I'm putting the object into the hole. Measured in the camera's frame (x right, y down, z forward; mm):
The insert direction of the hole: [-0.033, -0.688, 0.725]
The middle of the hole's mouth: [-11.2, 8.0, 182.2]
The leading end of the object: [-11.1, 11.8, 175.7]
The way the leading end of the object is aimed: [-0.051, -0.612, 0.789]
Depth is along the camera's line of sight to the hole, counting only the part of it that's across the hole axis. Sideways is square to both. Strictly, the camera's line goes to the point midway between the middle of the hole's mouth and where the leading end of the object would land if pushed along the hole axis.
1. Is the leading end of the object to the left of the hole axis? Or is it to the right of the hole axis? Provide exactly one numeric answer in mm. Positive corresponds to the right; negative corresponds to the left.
0
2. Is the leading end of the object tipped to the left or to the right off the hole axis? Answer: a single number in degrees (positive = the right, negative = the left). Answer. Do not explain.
-0.7
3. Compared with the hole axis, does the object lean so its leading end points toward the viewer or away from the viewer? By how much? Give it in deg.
5.8° away
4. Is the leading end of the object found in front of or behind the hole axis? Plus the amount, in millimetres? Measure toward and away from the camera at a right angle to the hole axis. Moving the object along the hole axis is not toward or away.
2 mm in front
